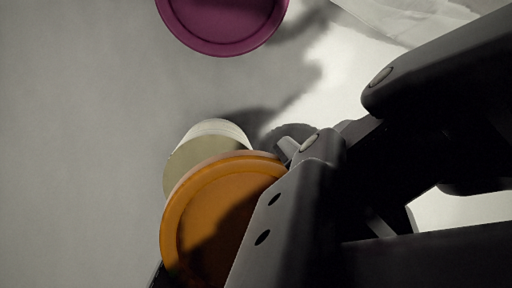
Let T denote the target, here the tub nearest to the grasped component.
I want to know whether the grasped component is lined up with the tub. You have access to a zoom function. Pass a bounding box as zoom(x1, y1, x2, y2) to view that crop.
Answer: zoom(130, 58, 360, 288)
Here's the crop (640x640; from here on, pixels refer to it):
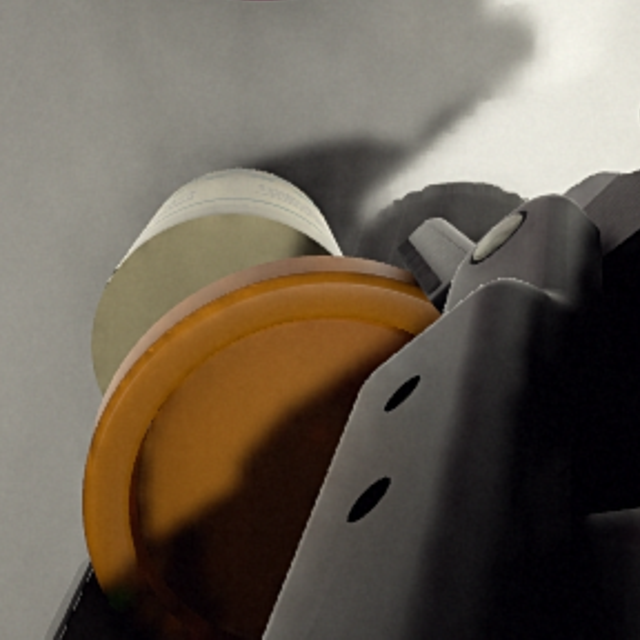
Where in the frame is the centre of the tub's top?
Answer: (232, 349)
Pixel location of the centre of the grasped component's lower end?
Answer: (317, 472)
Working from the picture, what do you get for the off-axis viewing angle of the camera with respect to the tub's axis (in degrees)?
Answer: 21°
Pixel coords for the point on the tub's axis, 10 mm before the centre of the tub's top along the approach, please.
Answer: (230, 374)
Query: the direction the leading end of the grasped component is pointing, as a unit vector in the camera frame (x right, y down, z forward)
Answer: [-0.15, -0.23, 0.96]
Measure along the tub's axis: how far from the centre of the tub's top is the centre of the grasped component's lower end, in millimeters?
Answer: 45 mm
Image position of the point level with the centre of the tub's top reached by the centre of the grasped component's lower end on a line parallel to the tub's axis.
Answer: (303, 336)
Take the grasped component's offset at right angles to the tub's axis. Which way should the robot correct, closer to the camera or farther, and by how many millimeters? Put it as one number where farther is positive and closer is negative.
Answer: +2 mm
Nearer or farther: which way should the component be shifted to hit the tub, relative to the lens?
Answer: Farther
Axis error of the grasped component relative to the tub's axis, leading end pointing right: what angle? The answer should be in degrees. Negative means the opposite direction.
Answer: -4
